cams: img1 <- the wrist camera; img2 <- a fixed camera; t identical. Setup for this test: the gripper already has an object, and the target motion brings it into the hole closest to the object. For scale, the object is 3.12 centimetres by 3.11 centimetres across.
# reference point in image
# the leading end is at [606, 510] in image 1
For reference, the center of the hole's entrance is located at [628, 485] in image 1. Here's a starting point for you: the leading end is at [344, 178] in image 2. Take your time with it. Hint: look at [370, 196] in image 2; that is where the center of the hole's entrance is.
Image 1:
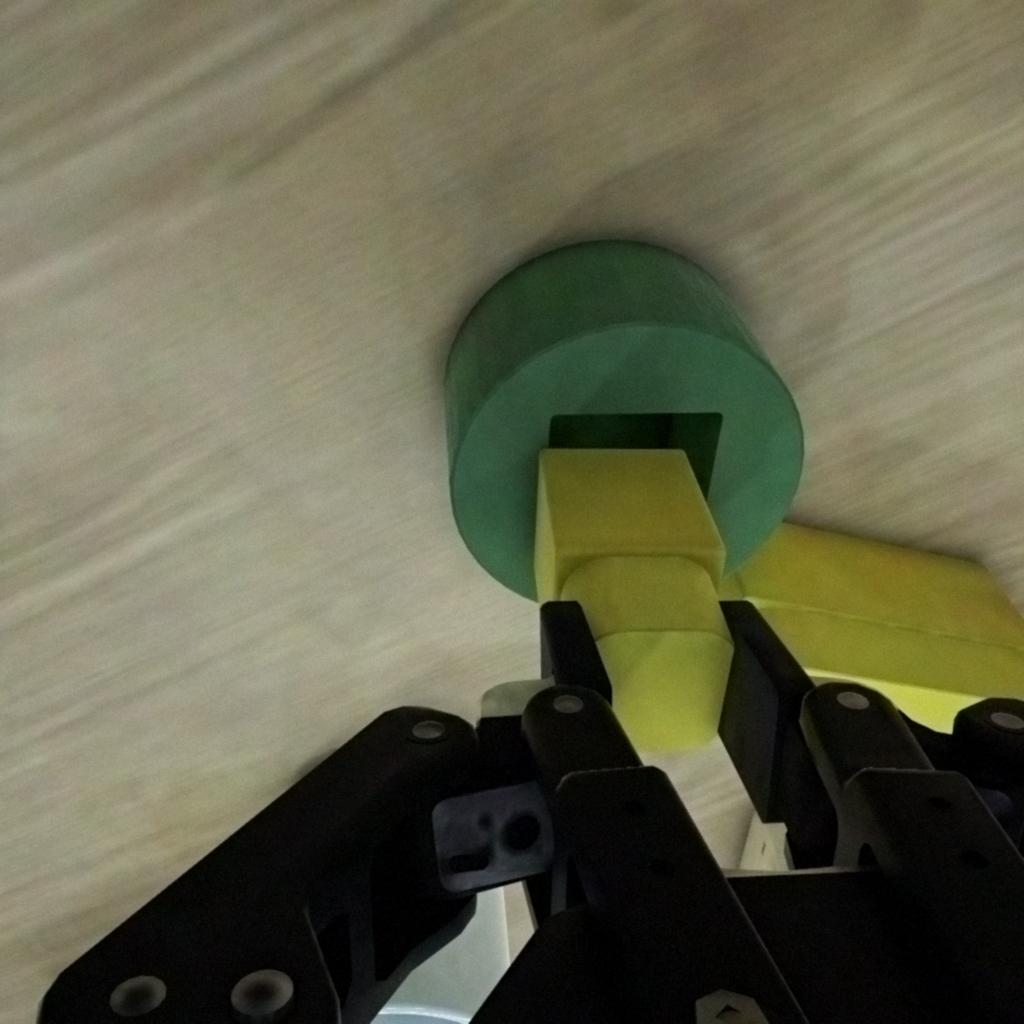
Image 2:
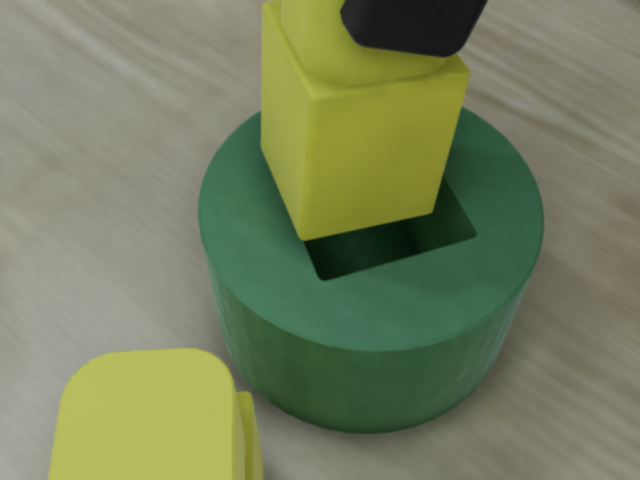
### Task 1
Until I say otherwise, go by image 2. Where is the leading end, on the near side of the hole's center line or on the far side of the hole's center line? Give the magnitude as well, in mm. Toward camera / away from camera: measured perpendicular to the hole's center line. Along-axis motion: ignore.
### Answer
far side, 2.6 mm

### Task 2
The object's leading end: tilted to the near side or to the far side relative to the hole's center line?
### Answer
near side

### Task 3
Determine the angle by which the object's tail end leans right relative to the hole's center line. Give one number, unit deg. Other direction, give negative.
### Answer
3.6

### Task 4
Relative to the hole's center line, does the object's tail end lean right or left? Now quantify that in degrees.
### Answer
right, 3.6 deg

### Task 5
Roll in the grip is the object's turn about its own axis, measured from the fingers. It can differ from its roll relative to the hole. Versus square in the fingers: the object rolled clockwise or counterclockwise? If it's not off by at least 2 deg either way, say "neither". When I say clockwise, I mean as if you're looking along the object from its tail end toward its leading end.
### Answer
neither

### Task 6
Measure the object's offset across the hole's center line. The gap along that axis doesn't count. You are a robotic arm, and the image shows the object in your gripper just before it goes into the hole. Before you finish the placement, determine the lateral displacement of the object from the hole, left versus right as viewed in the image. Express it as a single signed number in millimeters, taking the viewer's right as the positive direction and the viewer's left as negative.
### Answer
-6.2 mm

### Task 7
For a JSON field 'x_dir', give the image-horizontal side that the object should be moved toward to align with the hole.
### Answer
right
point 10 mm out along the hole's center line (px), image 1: [637, 512]
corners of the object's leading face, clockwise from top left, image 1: [539, 447], [685, 448], [668, 567], [533, 568]
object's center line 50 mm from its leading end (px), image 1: [644, 660]
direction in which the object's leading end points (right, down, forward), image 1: [-0.05, -0.53, 0.84]
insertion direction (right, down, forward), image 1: [-0.09, -0.60, 0.79]
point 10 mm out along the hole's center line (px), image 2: [372, 166]
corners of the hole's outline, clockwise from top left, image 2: [269, 159], [412, 124], [479, 236], [320, 282]
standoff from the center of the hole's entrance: 2.8 mm
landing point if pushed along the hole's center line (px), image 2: [343, 186]
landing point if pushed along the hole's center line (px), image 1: [604, 502]
